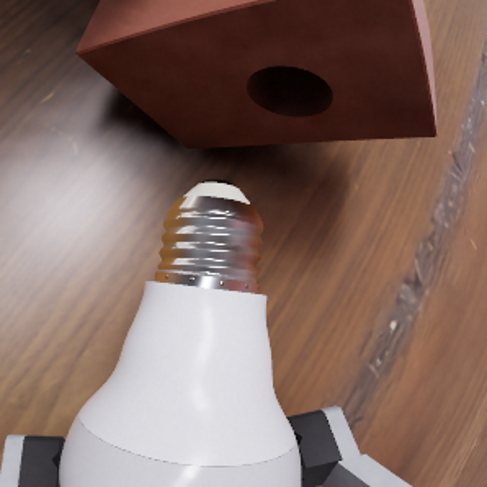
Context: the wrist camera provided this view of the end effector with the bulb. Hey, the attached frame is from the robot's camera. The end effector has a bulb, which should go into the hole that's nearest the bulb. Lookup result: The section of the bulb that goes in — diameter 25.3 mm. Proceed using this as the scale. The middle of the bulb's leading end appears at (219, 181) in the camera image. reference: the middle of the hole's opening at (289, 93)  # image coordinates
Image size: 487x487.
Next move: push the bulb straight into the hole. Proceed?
Not yet. Swing the bulb's tail end 6 degrees left and 5 degrees toward the camera, pivoting on its leading end. Shift the bulb 14 mm right and 4 mm away from the camera. Then push it straight in.
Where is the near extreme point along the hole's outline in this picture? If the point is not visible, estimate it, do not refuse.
(296, 67)
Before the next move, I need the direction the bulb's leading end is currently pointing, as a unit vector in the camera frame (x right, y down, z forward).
[0.13, -0.95, 0.28]
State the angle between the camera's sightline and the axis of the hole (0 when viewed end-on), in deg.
56
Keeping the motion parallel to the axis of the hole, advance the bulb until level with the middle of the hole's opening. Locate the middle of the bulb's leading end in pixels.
(243, 76)
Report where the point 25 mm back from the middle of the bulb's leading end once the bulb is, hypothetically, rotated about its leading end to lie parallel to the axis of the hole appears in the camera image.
(196, 275)
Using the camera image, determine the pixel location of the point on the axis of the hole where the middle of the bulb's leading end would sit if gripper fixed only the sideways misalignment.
(271, 198)
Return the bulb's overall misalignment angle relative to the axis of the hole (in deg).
8
